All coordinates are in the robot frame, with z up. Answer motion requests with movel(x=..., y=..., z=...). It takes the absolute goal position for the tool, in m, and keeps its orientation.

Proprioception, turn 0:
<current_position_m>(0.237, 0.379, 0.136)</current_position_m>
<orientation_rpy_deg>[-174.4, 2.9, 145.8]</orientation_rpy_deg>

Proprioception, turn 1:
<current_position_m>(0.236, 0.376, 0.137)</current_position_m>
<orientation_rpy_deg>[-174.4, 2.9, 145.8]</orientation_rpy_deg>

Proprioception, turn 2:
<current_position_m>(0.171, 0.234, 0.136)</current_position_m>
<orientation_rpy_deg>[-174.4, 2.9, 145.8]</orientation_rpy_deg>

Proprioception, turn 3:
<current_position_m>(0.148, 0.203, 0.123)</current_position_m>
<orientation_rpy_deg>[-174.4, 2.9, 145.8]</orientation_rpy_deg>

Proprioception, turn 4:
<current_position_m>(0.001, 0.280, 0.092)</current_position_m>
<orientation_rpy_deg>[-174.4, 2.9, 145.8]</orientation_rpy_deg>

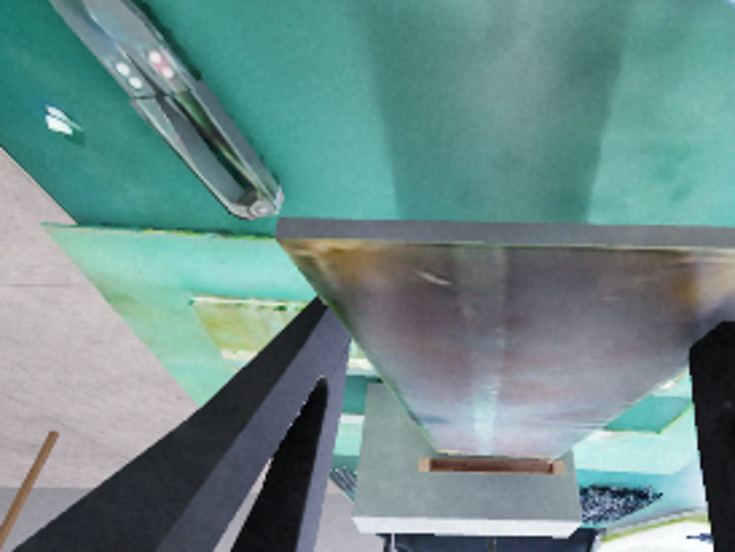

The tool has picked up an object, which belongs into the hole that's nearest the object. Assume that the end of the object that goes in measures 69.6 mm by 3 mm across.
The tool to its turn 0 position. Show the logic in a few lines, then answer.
Now at (0.001, 0.280, 0.092)
Move by (0.236, 0.099, 0.044)
x: 0.001 + 0.236 = 0.237
y: 0.280 + 0.099 = 0.379
z: 0.092 + 0.044 = 0.136
Answer: movel(x=0.237, y=0.379, z=0.136)
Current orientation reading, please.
[-174.4, 2.9, 145.8]
